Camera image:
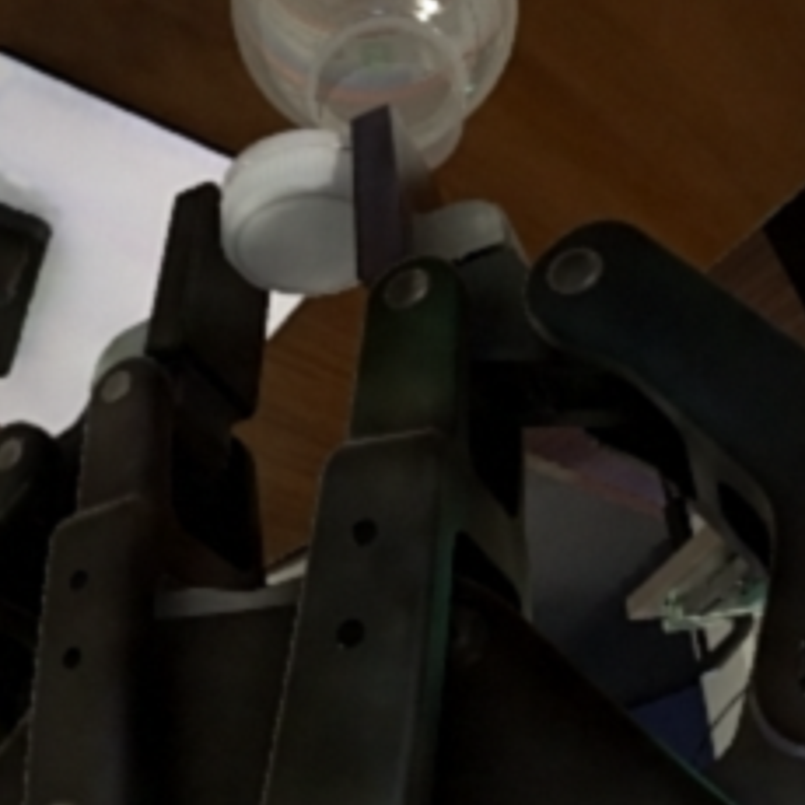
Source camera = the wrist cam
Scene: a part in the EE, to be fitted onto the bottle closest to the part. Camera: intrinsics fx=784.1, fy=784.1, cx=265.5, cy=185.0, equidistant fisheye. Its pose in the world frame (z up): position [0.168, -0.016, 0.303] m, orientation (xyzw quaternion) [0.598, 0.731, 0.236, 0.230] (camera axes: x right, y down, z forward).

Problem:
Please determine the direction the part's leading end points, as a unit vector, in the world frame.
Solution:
[-0.10, -0.08, -0.99]
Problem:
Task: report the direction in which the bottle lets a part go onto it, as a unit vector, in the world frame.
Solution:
[0.00, 0.00, -1.00]
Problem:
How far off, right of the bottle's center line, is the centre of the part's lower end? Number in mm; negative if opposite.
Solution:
-15
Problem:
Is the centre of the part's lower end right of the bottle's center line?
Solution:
no
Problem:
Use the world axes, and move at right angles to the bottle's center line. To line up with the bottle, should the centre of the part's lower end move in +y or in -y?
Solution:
+y
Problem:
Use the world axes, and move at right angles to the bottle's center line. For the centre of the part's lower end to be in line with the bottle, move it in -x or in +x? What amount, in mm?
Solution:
-x, 11 mm
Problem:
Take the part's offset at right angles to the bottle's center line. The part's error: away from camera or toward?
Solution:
Away from the camera.
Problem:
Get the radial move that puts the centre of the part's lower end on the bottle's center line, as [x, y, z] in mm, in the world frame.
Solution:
[-11.4, 12.2, 0.0]
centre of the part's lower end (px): [306, 193]
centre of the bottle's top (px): [392, 124]
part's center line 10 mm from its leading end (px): [309, 238]
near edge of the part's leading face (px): [300, 128]
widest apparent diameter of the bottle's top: 145 px
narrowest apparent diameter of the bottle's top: 121 px
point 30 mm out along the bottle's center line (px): [407, 245]
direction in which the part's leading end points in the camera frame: [-0.01, -0.71, 0.71]
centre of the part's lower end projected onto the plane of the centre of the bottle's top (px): [307, 164]
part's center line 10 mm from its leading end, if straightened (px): [305, 233]
